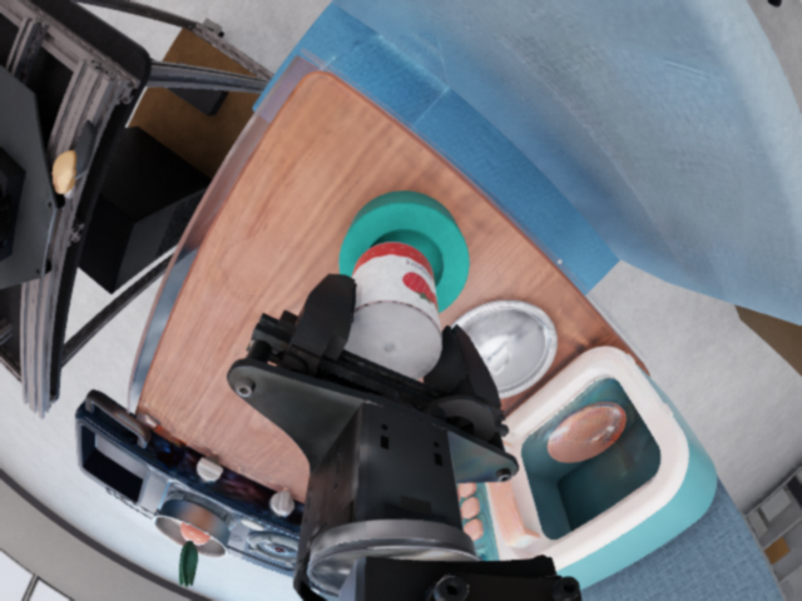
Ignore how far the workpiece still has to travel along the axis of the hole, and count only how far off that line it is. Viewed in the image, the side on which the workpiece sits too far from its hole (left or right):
Left
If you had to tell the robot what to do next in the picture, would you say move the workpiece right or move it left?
I'd say move it right.
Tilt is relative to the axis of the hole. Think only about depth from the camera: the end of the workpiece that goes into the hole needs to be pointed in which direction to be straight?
Away from the camera
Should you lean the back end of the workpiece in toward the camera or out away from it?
toward
